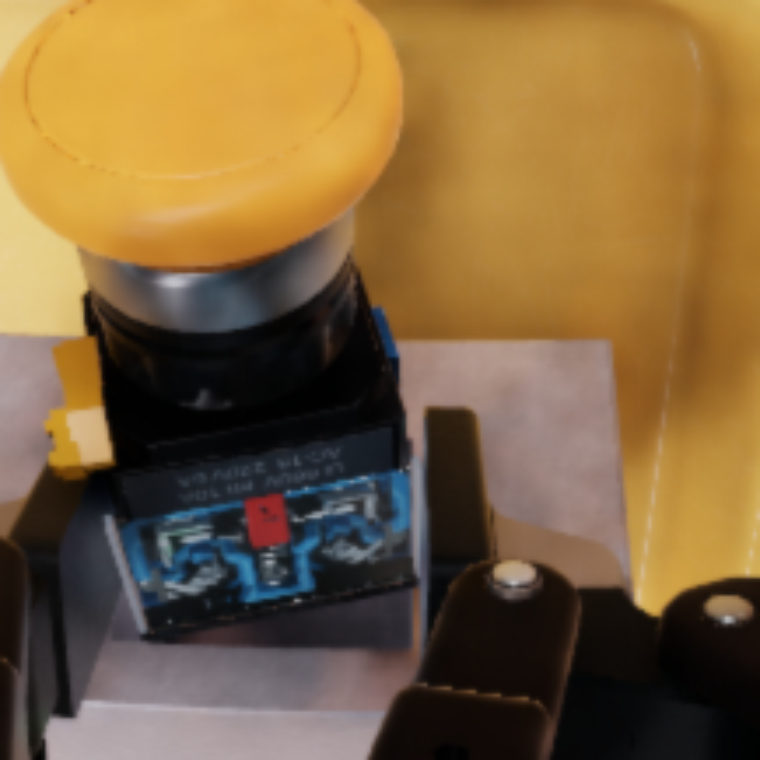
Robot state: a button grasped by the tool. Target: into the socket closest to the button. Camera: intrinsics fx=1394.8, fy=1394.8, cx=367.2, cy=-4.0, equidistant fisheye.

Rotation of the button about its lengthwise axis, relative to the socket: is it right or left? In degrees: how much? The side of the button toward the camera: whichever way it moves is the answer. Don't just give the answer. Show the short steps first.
Across its leading end, its midline runs from (127, 551) to (398, 499)
Matched to the socket, that would run from (128, 523) to (402, 527)
So it's rolled about 14° right
Final answer: Right, 14 degrees

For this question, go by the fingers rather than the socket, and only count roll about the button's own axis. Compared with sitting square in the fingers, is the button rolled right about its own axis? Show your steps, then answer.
Across its leading end, its midline runs from (127, 551) to (398, 499)
Square in the fingers, that would run from (128, 521) to (402, 529)
So it's rolled about 15° right
Final answer: Yes

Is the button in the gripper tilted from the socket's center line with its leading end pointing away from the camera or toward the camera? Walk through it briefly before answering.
Leading end at (263, 527)
50 mm back along its center line: (221, 267)
If it were straight, that would be at (223, 340)
The difference has a component of 76.7 px away from the camera
At about 8.25 px/mm, that's 76.7 / 8.25 = 9.3 mm
Its back end leans asin(9.3 / 50) = 11° that way, so its leading end points toward the camera
Final answer: Toward

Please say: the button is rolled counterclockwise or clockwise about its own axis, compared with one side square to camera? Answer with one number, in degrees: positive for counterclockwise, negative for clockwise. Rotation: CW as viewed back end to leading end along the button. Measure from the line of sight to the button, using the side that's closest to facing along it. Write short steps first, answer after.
Across its leading end, its midline runs from (127, 551) to (398, 499)
Square to the camera, that would run from (127, 546) to (399, 504)
So it's rolled about 3° counterclockwise
Final answer: 3
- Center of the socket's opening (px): (266, 539)
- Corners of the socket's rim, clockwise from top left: (132, 433), (412, 438), (413, 649), (110, 641)
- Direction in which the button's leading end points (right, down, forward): [0.04, 0.82, 0.58]
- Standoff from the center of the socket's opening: 3.6 mm
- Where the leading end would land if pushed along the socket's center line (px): (266, 537)
